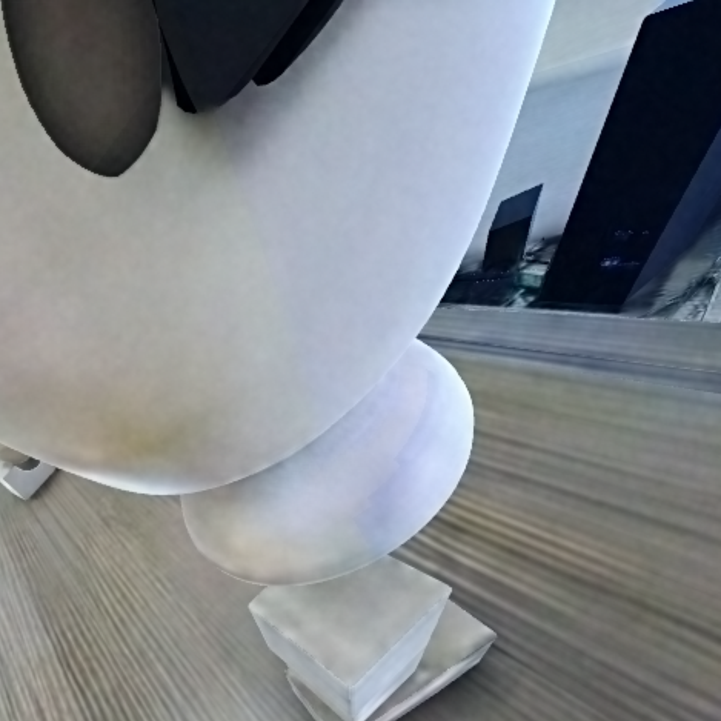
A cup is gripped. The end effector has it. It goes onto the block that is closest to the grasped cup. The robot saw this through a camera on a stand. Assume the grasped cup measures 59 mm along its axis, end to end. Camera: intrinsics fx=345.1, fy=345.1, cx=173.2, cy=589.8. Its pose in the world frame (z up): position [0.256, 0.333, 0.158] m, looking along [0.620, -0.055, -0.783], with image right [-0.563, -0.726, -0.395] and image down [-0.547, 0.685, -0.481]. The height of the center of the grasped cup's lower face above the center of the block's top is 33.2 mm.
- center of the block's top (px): (339, 596)
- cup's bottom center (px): (300, 468)
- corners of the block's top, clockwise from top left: (245, 604), (330, 522), (455, 585), (350, 691)
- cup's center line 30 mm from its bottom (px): (198, 278)
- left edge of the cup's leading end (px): (191, 507)
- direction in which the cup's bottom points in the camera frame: [0.59, 0.34, 0.73]
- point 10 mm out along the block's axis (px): (338, 572)
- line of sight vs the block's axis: 27.9°
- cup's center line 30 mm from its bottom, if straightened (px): (265, 216)
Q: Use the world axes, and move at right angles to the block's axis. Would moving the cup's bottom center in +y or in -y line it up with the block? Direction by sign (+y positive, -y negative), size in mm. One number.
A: 1.0
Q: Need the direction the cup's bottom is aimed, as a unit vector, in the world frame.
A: [-0.07, -0.23, -0.97]
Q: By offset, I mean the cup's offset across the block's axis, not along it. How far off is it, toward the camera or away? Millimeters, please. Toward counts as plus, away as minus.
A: -5.6 mm
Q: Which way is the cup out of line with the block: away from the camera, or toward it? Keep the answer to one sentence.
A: It is out of line away from the camera.
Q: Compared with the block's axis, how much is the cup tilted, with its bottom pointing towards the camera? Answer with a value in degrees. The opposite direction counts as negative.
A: -7.1
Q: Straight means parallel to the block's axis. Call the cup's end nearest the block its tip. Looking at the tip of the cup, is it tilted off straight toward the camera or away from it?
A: Away
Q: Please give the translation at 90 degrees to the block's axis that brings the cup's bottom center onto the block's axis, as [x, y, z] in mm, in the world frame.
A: [-7.1, 1.0, 0.0]
